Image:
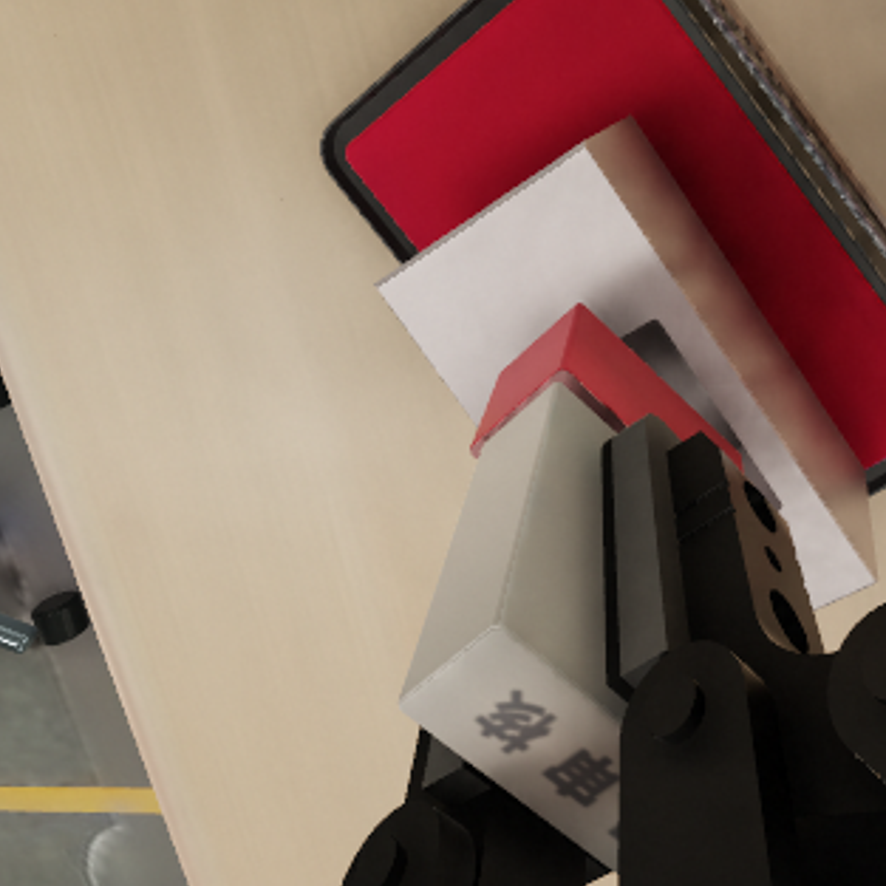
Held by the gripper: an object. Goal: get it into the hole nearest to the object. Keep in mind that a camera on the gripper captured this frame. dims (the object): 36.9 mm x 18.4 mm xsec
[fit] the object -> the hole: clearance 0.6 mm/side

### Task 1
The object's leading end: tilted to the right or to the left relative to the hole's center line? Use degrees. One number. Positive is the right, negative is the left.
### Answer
-9
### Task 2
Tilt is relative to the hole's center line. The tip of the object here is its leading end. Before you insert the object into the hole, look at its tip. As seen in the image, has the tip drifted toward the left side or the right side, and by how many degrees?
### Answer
The left side, 9 degrees
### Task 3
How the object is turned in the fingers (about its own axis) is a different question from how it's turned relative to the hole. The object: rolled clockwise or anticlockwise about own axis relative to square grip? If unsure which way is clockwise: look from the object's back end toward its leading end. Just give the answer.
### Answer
Anticlockwise
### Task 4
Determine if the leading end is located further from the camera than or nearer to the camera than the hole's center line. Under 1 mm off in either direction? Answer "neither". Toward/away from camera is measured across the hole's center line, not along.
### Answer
Nearer
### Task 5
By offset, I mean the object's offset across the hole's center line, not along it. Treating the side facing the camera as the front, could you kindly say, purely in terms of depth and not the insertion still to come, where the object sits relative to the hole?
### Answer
In front of it
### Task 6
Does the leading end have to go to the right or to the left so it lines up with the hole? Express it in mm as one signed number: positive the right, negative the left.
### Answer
+8.8
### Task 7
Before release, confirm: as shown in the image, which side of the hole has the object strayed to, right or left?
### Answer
Left
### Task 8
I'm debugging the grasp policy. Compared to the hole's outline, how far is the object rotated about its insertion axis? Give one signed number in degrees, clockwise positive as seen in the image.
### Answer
-9°
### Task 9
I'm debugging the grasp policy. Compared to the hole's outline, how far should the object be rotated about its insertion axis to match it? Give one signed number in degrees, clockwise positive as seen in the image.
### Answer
9°
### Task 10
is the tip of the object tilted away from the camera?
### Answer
no
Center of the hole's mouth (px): [671, 441]
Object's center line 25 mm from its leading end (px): [611, 512]
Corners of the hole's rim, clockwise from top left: [558, 374], [656, 316], [785, 507], [685, 556]
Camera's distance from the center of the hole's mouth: 14.9 cm
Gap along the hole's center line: 4.9 mm
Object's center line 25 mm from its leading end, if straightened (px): [584, 497]
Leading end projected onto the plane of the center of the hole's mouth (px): [627, 403]
